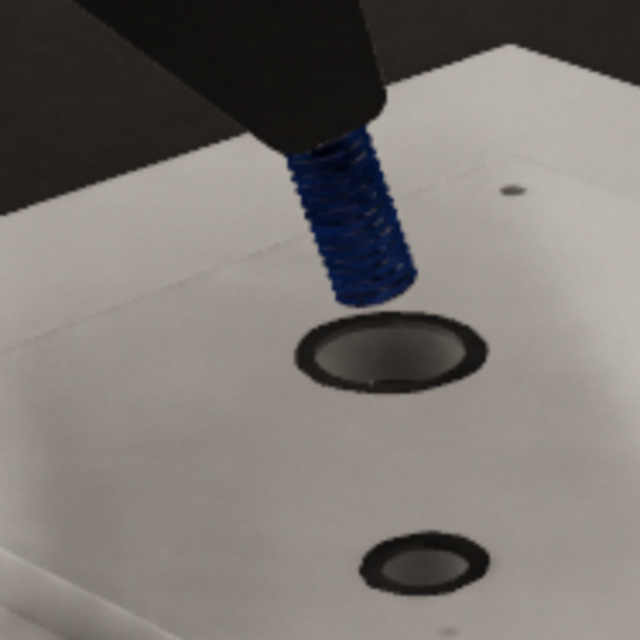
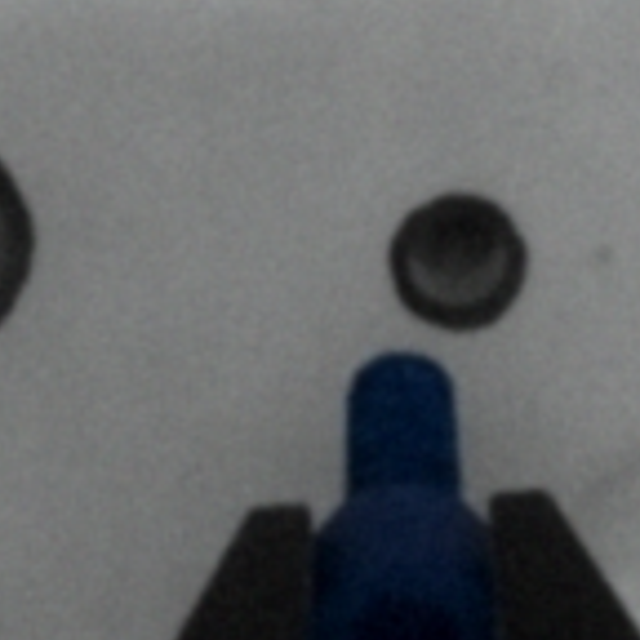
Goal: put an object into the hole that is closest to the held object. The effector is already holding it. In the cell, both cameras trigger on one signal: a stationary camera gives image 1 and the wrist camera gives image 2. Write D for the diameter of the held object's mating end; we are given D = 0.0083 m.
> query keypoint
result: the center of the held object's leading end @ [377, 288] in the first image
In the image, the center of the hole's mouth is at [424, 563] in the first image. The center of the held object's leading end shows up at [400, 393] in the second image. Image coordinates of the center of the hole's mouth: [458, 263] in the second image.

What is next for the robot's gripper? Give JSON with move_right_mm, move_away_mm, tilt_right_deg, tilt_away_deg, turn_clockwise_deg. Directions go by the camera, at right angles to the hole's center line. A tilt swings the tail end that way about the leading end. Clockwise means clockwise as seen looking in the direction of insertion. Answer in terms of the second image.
{"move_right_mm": 6.0, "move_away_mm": -1.3, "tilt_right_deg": 1, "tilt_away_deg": -13, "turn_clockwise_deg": 0}
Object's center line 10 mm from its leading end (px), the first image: [346, 195]
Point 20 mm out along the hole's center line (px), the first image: [411, 388]
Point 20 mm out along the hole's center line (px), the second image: [469, 333]
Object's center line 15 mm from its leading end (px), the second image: [403, 510]
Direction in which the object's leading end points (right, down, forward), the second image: [-0.08, -0.37, 0.93]
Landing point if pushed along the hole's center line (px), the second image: [394, 284]
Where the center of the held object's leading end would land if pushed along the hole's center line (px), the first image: [397, 537]
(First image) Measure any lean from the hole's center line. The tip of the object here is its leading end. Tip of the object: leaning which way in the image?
Right
